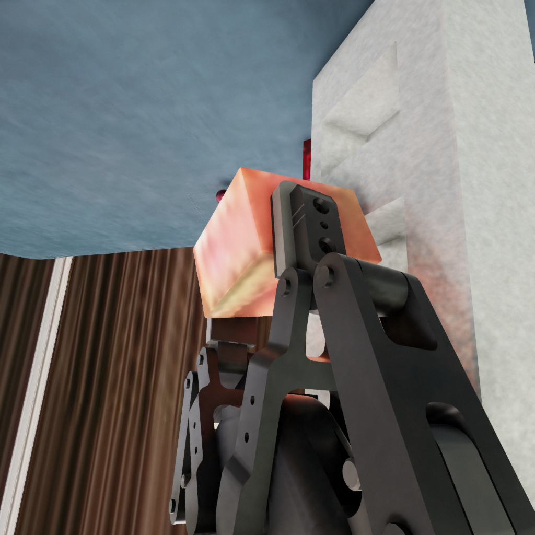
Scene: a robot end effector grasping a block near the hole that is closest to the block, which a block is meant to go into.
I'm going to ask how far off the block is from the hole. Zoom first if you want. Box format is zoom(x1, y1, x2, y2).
zoom(140, 110, 470, 440)
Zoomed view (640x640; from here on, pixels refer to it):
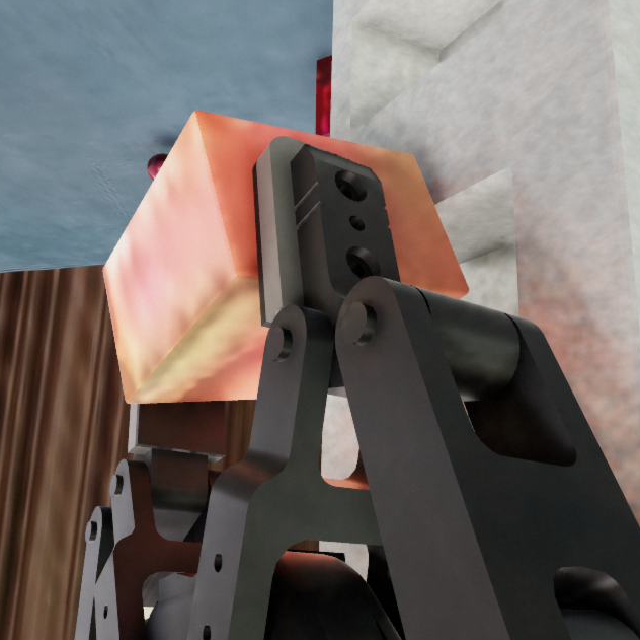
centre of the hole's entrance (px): [417, 294]
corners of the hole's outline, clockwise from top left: [348, 249], [511, 164], [521, 361], [345, 391]
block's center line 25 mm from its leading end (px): [282, 281]
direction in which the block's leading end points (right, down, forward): [0.85, 0.02, 0.52]
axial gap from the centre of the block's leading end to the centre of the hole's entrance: 0.64 cm
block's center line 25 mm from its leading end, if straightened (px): [275, 267]
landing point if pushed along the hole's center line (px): [385, 289]
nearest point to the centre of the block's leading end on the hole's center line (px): [394, 289]
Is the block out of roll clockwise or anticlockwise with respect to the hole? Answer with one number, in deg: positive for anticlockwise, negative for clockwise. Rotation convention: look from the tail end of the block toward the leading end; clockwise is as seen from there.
17
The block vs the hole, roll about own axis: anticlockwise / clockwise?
anticlockwise
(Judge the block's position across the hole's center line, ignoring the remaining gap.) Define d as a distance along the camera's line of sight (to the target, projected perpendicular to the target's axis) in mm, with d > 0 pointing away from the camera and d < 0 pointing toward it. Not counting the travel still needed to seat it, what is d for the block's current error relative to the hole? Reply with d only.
13.0
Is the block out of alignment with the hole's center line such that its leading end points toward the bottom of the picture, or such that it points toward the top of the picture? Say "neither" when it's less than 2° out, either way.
up
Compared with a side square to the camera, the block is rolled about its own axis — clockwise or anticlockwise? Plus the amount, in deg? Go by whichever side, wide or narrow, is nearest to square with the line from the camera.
32° anticlockwise
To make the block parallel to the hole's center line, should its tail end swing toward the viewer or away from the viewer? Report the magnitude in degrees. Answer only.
9° away
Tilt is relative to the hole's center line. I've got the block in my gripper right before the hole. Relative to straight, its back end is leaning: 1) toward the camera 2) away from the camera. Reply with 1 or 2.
1
